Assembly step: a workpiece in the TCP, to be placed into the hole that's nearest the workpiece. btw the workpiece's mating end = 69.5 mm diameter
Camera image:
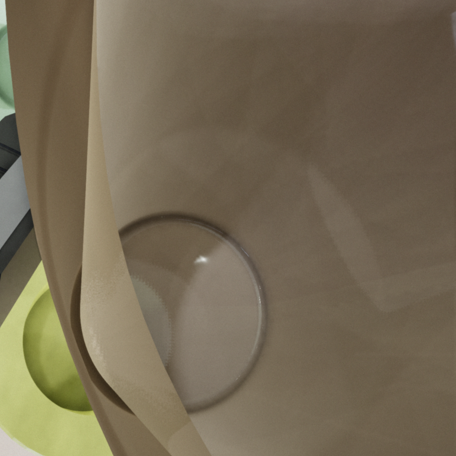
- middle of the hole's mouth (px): [103, 332]
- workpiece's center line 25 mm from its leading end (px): [203, 296]
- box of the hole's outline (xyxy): [22, 259, 172, 415]
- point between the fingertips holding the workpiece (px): [276, 225]
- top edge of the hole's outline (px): [108, 259]
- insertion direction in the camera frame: [-0.38, 0.36, 0.85]
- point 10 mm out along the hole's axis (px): [107, 330]
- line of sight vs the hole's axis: 12°
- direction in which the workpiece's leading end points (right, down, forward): [-0.32, 0.34, 0.88]
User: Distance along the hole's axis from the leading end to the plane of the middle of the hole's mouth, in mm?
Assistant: Can't tell exactly from nearly end-on: about 77 to 101 mm. A look from the side would help.
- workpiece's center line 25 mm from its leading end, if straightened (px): [208, 293]
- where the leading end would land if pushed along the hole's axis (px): [112, 335]
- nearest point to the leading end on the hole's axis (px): [162, 301]
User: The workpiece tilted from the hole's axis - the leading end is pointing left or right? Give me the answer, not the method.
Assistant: right
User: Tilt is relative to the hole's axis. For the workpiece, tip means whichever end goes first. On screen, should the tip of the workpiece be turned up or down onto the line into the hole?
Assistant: down
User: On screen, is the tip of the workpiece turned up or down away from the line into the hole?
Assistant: up
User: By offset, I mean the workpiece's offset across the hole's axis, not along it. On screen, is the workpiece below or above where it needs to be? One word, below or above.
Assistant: below
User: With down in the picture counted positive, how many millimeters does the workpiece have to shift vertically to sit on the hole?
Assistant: -1.4 mm
